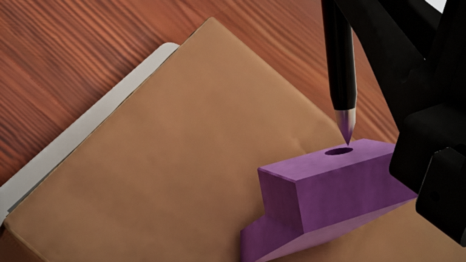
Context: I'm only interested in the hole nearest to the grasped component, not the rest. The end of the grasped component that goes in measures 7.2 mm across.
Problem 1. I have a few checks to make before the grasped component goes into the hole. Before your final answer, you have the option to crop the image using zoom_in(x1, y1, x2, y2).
zoom_in(290, 60, 400, 170)
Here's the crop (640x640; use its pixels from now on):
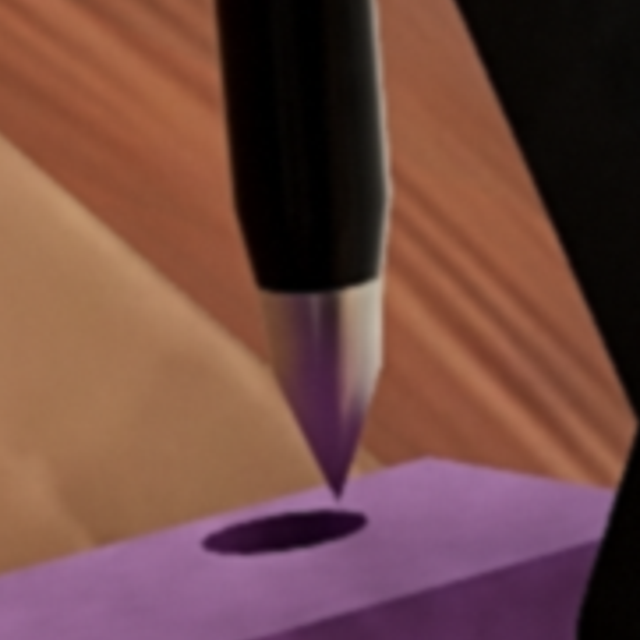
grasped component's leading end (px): (338, 503)
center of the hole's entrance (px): (284, 532)
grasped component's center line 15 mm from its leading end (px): (317, 277)
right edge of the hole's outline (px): (369, 519)
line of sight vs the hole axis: 77 degrees
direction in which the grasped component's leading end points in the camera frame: [0.13, 0.96, 0.26]
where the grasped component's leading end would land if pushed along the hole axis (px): (342, 526)
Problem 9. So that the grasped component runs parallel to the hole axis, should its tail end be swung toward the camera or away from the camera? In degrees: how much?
5 degrees away
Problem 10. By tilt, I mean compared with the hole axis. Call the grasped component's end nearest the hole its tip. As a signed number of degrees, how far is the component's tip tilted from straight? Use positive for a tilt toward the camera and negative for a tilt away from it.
-5°
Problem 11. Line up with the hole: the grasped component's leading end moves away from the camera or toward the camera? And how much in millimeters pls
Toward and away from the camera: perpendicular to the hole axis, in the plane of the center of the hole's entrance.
1.0 mm away
